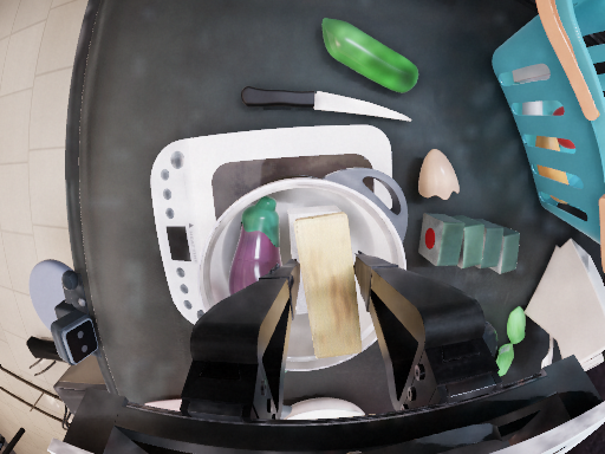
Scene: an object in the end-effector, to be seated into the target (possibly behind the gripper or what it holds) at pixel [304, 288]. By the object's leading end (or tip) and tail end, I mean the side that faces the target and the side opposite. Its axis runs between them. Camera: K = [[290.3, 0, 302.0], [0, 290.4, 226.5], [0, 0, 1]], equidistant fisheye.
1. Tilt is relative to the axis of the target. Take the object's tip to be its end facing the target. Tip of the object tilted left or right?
Right

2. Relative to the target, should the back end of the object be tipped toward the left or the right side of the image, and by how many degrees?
Toward the right side, 3.9 degrees

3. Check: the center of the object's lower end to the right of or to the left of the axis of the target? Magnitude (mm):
right, 13.4 mm

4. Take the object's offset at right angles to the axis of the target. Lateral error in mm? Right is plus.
13.4 mm

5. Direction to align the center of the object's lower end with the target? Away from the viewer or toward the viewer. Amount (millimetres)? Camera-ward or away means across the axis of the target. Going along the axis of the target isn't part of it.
away, 0.5 mm

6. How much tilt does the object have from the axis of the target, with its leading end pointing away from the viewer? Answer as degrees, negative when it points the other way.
6.5

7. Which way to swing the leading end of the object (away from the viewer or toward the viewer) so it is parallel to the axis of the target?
toward
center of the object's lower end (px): (329, 286)
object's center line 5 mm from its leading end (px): (330, 289)
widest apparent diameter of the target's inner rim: 203 px
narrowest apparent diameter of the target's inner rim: 184 px
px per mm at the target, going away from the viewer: 1.7
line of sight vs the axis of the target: 26.4°
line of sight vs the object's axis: 20.5°
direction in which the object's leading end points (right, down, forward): [0.04, -0.15, 0.99]
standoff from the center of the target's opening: 5.1 mm
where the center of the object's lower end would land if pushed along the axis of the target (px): (328, 282)
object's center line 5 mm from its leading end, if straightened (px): (331, 290)
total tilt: 7.6°
